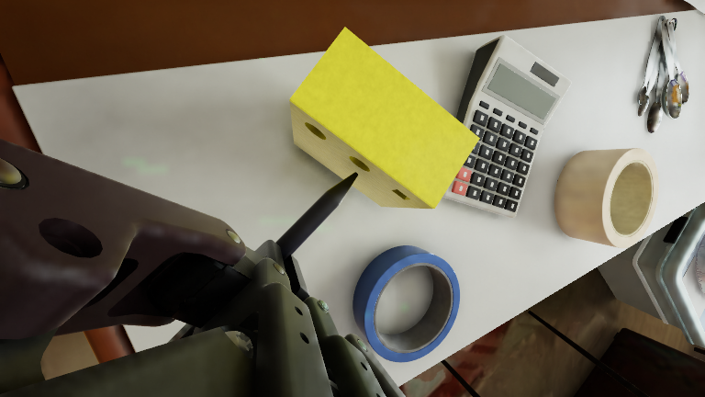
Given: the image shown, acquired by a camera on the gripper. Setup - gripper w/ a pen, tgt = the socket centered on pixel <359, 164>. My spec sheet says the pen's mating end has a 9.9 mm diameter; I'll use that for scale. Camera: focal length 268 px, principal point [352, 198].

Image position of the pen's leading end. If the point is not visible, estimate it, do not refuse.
[356, 173]

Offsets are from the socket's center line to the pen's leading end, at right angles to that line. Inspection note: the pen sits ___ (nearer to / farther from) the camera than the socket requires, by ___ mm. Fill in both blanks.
Farther from, 11.8 mm

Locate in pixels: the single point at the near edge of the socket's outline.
[361, 161]

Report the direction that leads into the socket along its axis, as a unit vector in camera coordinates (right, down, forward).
[0.56, -0.82, 0.12]

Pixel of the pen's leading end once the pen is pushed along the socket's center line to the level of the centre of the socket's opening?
[359, 170]

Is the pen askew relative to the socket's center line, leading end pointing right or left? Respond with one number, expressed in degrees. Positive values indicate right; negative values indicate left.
+9

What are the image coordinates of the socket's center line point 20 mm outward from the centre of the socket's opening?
[336, 196]

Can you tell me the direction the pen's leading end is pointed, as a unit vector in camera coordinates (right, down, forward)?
[0.66, -0.70, 0.27]

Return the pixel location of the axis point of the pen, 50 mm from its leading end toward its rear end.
[289, 242]

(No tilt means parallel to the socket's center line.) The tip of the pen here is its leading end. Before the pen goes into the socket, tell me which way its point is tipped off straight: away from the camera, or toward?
Away

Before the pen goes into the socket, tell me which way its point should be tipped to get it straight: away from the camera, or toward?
Toward

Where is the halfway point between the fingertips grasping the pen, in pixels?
[266, 265]
